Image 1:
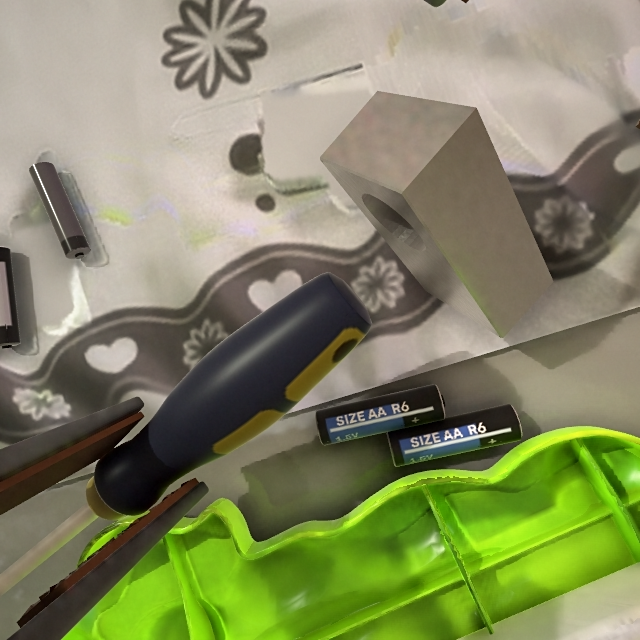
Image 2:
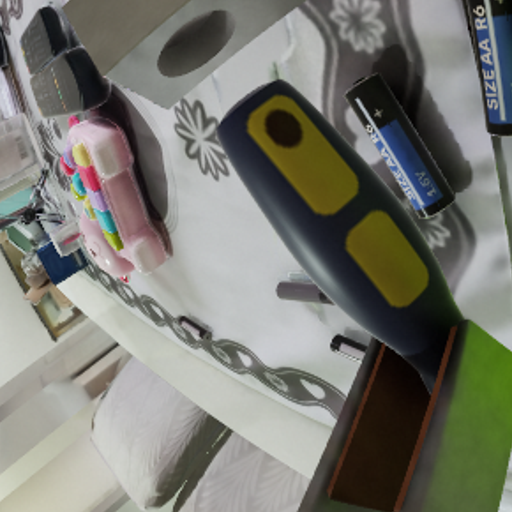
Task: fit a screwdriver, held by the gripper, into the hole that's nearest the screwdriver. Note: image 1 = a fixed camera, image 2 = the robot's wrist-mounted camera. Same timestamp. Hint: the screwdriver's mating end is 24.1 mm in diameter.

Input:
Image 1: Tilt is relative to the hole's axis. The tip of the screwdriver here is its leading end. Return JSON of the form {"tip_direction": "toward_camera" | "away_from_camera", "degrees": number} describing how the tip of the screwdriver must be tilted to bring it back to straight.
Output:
{"tip_direction": "away_from_camera", "degrees": 9}
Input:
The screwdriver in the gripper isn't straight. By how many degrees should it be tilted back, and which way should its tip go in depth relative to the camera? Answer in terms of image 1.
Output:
9°, tip away from the camera
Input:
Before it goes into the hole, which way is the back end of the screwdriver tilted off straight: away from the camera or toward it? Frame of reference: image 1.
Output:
The back end is tilted 9° away from the camera.
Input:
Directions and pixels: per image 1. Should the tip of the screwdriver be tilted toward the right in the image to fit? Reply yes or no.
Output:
no
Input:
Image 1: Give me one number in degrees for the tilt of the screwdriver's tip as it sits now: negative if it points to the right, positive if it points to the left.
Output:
-9°
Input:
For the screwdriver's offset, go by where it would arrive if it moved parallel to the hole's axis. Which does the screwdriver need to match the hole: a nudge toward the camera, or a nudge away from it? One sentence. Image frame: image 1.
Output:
It needs a nudge away from the camera.
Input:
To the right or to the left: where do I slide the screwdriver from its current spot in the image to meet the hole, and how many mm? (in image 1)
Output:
To the left, 5 mm
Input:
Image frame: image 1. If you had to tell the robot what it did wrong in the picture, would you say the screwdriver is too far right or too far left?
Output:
I'd say it's too far right.
